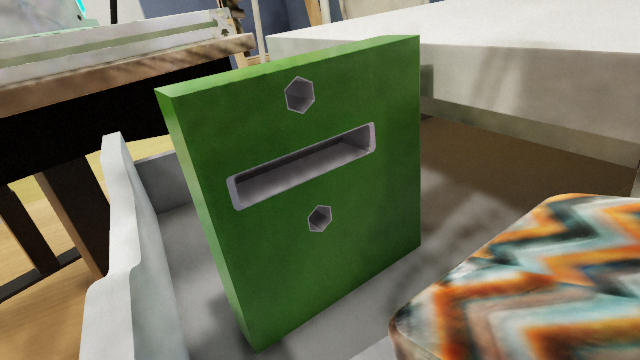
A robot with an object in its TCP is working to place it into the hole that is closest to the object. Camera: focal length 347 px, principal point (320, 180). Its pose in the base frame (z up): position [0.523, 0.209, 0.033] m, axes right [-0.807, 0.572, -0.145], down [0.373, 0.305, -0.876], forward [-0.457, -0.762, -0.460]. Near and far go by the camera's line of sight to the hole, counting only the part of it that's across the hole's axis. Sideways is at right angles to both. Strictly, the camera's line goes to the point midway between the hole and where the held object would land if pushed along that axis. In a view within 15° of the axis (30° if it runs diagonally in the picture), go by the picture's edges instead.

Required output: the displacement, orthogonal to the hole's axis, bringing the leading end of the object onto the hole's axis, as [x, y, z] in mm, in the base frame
[-8.4, 0.0, -0.8]
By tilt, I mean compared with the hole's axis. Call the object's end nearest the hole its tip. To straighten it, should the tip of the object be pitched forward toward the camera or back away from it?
The tip should be pitched forward toward the camera.
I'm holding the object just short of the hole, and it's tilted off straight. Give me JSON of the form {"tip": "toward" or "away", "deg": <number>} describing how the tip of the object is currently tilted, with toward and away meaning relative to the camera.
{"tip": "away", "deg": 11.2}
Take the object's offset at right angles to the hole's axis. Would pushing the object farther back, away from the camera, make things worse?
No
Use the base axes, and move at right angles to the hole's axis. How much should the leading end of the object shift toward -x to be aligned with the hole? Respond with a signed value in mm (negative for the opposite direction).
+8.4
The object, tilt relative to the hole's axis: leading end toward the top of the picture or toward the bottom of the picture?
Down
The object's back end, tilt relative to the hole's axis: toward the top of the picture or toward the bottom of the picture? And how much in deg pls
Up, 11.0°
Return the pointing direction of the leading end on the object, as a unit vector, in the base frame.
[-0.01, -0.96, -0.27]
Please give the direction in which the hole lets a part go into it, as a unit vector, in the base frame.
[0.00, -1.00, 0.00]
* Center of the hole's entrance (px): (311, 162)
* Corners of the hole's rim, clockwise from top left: (233, 176), (369, 123), (371, 151), (241, 208)
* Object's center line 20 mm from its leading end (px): (564, 290)
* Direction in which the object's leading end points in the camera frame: [-0.51, -0.06, 0.86]
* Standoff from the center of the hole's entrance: 101.9 mm
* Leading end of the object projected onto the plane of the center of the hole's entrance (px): (297, 166)
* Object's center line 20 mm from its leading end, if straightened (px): (564, 308)
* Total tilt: 15.6°
